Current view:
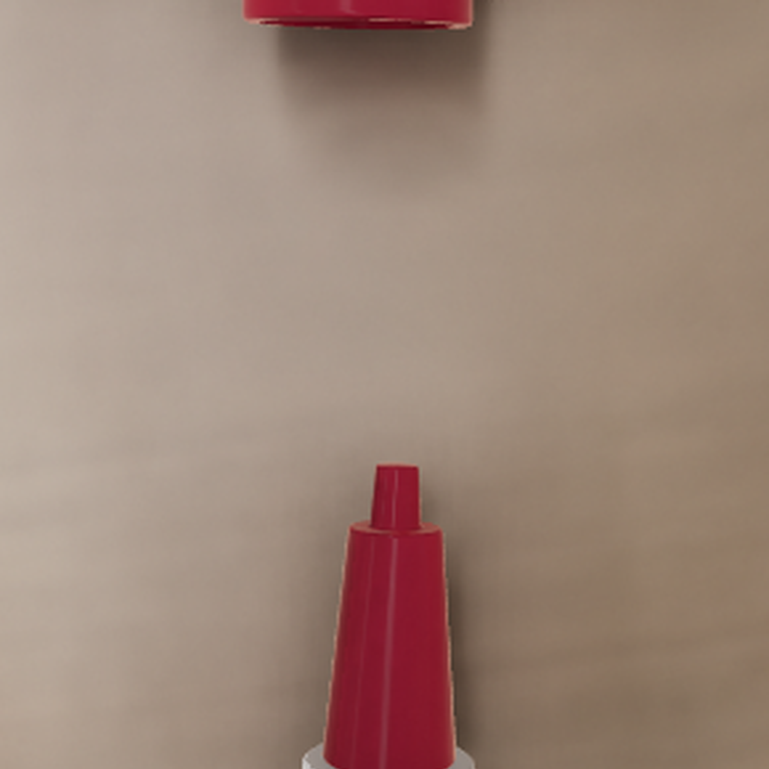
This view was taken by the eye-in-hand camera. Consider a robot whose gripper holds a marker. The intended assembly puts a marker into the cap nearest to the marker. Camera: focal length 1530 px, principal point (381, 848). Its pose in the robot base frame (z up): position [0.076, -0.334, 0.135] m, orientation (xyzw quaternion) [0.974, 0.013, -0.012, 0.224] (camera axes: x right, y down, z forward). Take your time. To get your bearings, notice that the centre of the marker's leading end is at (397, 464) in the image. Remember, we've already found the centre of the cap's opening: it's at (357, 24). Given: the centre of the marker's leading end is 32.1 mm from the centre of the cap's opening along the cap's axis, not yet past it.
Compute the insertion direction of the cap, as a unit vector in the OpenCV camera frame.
[0.02, -0.90, -0.44]
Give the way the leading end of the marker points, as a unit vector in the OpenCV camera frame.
[0.02, -0.93, -0.36]
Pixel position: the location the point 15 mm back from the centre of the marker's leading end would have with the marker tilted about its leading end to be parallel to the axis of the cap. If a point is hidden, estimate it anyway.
(392, 638)
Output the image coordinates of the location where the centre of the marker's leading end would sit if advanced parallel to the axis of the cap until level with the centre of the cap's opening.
(407, 26)
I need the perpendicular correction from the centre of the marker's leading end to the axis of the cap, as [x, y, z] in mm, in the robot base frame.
[-3.6, 0.0, 2.1]
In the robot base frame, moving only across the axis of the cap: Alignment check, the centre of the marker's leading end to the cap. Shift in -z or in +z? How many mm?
Hard to tell from this view: somewhere between 3 mm -z and 10 mm +z. I'd look again from closer, or from another side.
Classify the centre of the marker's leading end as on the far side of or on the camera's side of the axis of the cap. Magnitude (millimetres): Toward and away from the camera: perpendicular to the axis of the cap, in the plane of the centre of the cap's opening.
Unclear from this view: somewhere between 1 mm to the camera's side and 15 mm to the far side. I'd look again from closer, or from another side.
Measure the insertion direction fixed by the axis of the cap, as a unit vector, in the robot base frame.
[0.00, 1.00, 0.00]
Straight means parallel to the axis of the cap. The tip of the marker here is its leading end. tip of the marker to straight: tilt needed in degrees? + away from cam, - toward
-5°
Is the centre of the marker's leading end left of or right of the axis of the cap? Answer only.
right
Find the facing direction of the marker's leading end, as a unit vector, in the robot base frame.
[0.00, 1.00, -0.08]
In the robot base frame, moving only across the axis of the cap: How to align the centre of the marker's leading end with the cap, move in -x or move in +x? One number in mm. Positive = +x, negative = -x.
-4
